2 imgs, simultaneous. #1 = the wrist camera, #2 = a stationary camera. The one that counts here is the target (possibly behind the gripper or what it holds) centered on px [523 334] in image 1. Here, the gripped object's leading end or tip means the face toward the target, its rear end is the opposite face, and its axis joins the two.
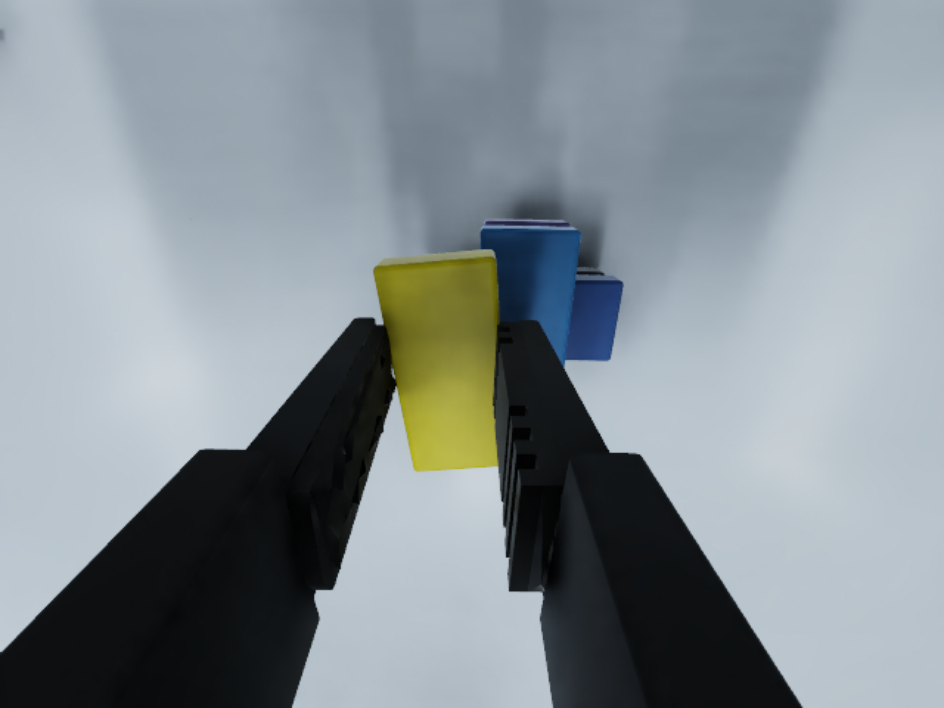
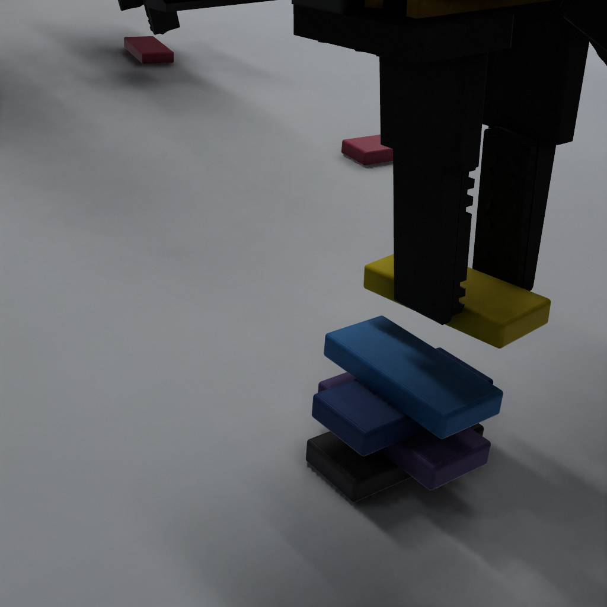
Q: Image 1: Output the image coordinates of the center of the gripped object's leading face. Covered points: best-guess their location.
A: (450, 363)

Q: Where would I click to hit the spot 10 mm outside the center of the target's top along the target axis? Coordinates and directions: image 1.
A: (528, 353)

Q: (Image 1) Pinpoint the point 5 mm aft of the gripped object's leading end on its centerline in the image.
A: (449, 376)

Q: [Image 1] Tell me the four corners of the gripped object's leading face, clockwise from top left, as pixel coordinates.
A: (379, 257), (494, 247), (506, 445), (417, 451)

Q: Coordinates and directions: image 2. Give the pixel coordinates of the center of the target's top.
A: (411, 360)

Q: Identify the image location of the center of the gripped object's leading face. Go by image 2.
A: (452, 305)

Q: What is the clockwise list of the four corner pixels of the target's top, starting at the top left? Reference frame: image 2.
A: (322, 332), (382, 312), (506, 390), (445, 417)

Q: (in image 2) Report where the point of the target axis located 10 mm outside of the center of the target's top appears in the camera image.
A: (416, 324)

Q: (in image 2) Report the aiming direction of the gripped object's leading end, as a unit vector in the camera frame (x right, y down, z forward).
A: [-0.02, 0.89, 0.45]

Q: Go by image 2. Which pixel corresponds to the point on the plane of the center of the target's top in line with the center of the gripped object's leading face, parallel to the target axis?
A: (447, 339)

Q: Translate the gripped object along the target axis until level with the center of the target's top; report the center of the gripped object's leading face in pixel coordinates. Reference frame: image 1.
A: (454, 344)

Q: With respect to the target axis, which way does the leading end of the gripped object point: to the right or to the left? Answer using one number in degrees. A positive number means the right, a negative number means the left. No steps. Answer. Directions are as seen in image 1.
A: -1.1

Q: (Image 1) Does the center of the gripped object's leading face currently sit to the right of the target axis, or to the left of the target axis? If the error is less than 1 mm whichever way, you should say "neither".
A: Left

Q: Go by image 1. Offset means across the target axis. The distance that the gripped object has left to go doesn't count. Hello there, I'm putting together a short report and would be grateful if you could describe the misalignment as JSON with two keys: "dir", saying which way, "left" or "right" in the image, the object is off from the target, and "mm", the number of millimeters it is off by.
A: {"dir": "left", "mm": 15.0}

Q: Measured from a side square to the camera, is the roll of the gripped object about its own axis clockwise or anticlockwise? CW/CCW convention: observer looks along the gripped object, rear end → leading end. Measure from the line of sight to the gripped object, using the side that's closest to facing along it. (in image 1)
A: Anticlockwise

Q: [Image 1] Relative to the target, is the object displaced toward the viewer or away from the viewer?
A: Away from the viewer

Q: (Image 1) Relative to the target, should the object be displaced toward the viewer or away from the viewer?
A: Toward the viewer

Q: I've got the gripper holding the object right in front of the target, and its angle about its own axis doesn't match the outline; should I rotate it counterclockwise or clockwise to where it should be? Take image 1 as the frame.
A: Rotate it 6.0° clockwise.

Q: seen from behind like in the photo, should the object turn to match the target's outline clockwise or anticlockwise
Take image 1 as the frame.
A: clockwise

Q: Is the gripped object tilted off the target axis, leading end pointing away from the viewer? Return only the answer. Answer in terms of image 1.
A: No

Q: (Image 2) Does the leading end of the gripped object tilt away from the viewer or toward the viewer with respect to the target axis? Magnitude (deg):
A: Toward, 0.8°

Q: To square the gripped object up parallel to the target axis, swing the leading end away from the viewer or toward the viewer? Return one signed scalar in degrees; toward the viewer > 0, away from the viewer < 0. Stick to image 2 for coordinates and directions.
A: -0.8
